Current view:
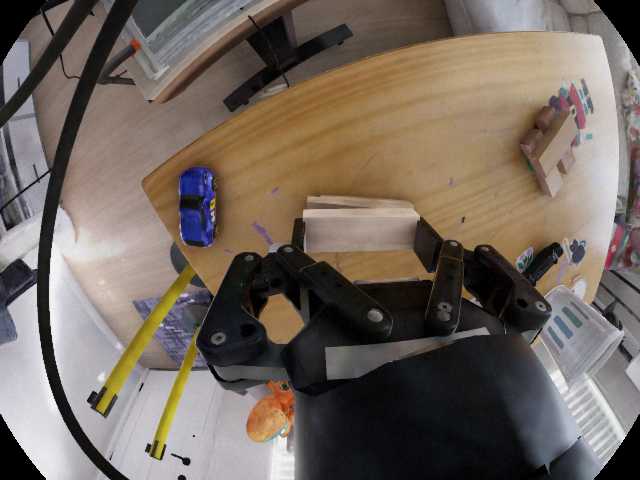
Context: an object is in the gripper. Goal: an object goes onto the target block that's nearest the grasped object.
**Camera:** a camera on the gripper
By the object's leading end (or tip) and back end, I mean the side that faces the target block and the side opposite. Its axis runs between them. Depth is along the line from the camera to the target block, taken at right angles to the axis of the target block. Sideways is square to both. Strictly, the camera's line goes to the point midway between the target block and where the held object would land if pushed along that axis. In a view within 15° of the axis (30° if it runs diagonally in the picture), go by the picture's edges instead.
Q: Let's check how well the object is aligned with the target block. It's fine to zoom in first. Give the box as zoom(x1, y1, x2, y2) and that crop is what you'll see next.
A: zoom(270, 140, 440, 310)
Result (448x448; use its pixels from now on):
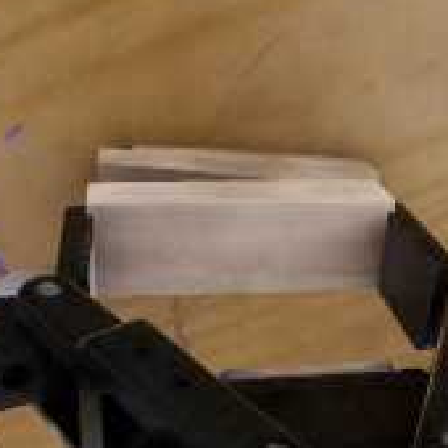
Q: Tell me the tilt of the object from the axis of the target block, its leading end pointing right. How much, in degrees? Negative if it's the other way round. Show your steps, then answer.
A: Leading end at (234, 224)
10 mm back along its center line: (241, 241)
If it were straight, that would be at (241, 240)
The difference has a component of 0.0 px right
At about 4.05 px/mm, that's 0.0 / 4.05 = 0.0 mm
Its back end leans asin(0.0 / 10) = 0° that way
=> 0
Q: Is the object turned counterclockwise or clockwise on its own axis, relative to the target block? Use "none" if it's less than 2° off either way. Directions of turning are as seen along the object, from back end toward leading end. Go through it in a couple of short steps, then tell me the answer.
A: Across its leading end, its midline runs from (89, 227) to (369, 222)
Matched to the target block, that would run from (89, 212) to (366, 236)
So it's rolled about 6° counterclockwise
=> Counterclockwise
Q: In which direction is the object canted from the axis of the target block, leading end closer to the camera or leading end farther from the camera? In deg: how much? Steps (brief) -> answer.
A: If it were straight, the object would be seen about 25° from end-on
It's seen about 26° from end-on
Its back end leans 26 - 25 = 1° farther from the camera, so its leading end points closer to the camera
=> 1° closer
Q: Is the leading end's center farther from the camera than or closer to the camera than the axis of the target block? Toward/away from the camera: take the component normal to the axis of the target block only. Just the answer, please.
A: Closer
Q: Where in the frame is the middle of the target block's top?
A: (230, 216)
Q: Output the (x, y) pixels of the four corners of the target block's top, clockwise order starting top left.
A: (96, 160), (368, 188), (348, 268), (89, 246)
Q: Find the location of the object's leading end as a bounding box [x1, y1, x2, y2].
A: [87, 180, 375, 270]
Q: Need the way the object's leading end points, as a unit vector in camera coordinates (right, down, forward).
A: [-0.03, -0.46, 0.89]
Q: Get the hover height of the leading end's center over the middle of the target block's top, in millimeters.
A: 10.0
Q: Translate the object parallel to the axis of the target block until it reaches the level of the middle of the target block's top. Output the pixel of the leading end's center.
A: (228, 210)
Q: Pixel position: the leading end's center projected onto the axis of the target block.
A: (236, 231)
